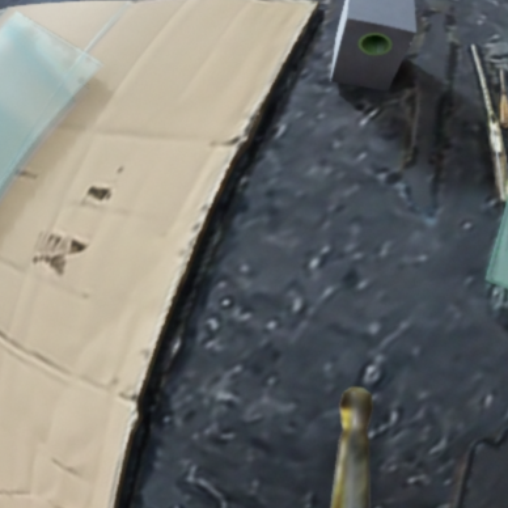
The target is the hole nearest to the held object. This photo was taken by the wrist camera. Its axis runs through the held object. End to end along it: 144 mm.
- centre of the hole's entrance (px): [375, 44]
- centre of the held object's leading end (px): [357, 387]
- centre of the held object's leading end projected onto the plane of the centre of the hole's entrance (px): [374, 43]
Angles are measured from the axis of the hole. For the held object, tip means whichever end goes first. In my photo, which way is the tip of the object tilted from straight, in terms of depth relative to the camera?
Away from the camera
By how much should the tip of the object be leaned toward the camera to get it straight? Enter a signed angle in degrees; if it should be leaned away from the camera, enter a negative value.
10°
